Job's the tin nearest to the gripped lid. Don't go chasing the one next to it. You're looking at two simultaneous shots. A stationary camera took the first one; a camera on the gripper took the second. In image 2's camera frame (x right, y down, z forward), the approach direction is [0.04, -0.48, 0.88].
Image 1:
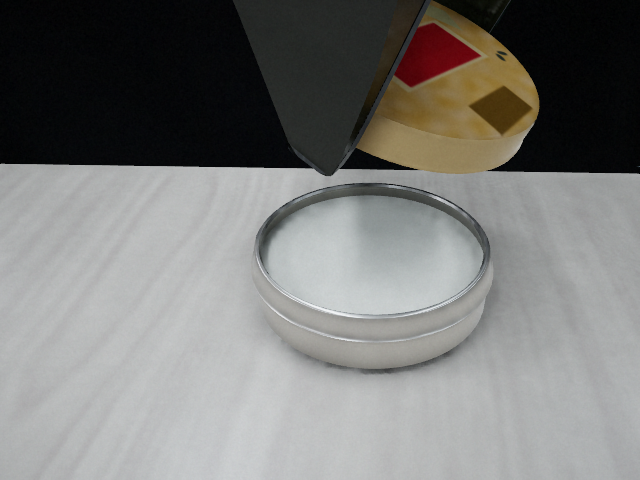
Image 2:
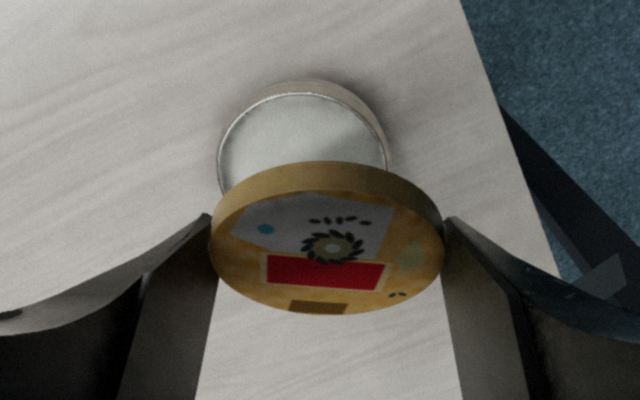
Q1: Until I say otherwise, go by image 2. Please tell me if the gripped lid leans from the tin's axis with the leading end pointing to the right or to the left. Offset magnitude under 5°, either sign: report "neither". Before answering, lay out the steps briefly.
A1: Leading end at (326, 238)
10 mm back along its center line: (326, 267)
If it were straight, that would be at (325, 257)
The difference has a component of 1.5 px to the right
At about 3.43 px/mm, that's 1.5 / 3.43 = 0.4 mm
Its back end leans asin(0.4 / 10) = 2° that way, so its leading end points to the left
=> neither

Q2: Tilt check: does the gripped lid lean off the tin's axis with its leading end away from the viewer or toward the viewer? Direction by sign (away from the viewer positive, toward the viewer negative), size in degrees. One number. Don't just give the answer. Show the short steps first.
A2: If it were straight, the gripped lid would be seen about 33° from end-on
It's seen about 56° from end-on
Its back end leans 56 - 33 = 23° away from the viewer, so its leading end points toward the viewer
=> -23

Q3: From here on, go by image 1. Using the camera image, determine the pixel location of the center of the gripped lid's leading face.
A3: (395, 79)

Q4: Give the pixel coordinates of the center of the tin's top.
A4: (370, 238)

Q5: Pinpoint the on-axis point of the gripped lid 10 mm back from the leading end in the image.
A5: (411, 44)

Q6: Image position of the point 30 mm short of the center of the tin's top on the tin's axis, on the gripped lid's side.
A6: (372, 141)

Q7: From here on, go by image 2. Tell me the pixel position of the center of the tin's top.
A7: (301, 175)

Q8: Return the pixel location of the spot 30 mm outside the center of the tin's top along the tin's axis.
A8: (295, 215)

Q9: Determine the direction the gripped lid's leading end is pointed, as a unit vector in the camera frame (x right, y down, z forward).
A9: [0.03, -0.78, 0.63]

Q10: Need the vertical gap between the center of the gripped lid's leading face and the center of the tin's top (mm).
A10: 42.9 mm

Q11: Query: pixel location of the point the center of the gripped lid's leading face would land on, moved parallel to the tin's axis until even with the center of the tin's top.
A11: (329, 177)

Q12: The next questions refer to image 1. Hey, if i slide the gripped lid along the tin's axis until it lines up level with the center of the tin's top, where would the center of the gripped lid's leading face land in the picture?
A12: (389, 221)

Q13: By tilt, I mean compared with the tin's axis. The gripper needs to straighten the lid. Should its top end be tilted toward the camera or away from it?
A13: away

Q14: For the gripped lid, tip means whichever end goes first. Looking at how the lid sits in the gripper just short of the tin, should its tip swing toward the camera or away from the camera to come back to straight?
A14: Its tip should swing 10° toward the camera.

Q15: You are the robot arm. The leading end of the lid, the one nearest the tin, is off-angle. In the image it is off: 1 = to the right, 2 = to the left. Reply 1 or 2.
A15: 2
